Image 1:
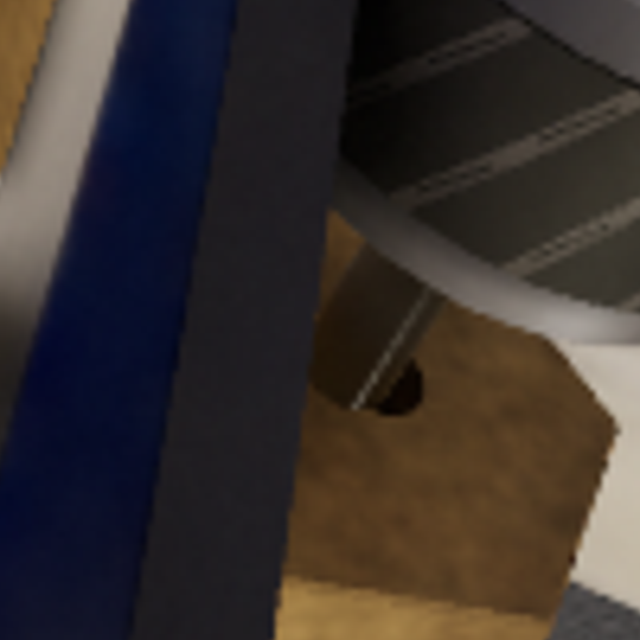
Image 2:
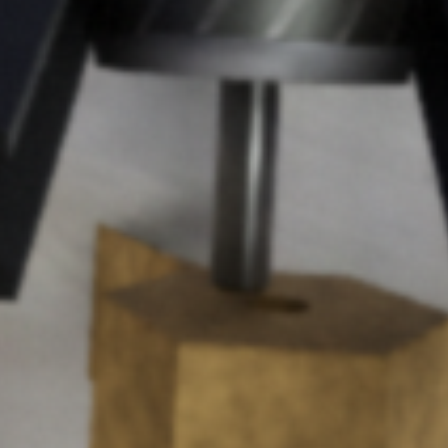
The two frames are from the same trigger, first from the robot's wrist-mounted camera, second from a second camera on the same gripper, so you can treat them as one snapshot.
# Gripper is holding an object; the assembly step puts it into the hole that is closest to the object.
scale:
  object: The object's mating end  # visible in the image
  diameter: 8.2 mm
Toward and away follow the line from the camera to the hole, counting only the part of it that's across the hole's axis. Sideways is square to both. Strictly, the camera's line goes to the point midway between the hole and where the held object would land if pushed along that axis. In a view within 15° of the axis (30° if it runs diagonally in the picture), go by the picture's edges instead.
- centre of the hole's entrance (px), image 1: (377, 372)
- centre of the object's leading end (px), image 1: (341, 373)
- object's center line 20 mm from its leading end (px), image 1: (449, 201)
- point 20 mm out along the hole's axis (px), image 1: (482, 208)
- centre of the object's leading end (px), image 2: (239, 286)
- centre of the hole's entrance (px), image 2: (277, 304)
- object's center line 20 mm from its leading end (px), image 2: (247, 137)
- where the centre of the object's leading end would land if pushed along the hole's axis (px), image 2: (238, 308)
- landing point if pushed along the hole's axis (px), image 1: (326, 396)
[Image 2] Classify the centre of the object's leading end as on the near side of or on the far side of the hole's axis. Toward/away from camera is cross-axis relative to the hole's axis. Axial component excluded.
near side
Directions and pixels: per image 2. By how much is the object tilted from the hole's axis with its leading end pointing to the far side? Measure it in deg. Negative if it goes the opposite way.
0.0
